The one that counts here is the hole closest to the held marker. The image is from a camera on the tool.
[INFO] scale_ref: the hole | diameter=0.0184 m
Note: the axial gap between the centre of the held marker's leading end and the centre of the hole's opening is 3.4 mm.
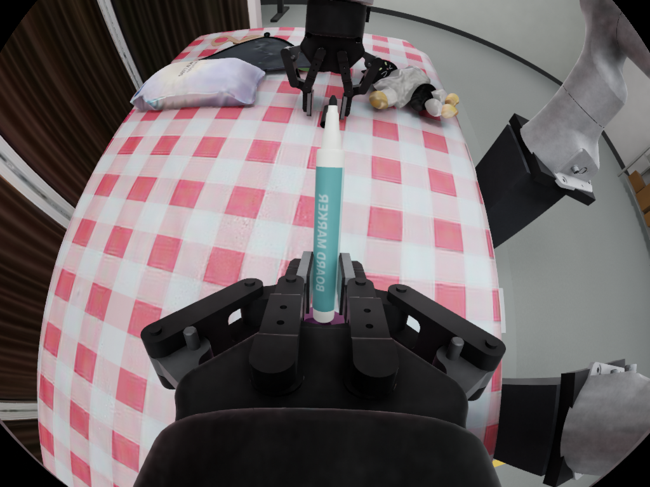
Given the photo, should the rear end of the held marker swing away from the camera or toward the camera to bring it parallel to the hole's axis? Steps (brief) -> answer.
If it were straight, the held marker would be seen about 68° from end-on
It's seen about 54° from end-on
Its rear end leans 68 - 54 = 14° toward the camera, so its leading end points away from the camera
So: Away
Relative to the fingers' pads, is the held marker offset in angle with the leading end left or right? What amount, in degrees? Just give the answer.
0°
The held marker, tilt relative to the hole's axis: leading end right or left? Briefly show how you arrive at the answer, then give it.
Leading end at (323, 317)
50 mm back along its center line: (326, 247)
If it were straight, that would be at (333, 243)
The difference has a component of 5.8 px left
At about 1.64 px/mm, that's 5.8 / 1.64 = 3.5 mm
Its rear end leans asin(3.5 / 50) = 4° that way, so its leading end points right
So: Right
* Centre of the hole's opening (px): (317, 323)
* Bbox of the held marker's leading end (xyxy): [313, 311, 333, 323]
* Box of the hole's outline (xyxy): [303, 317, 331, 328]
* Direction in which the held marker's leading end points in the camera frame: [-0.04, 0.94, 0.33]
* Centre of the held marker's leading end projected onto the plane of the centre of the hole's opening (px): (322, 322)
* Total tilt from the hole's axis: 15°
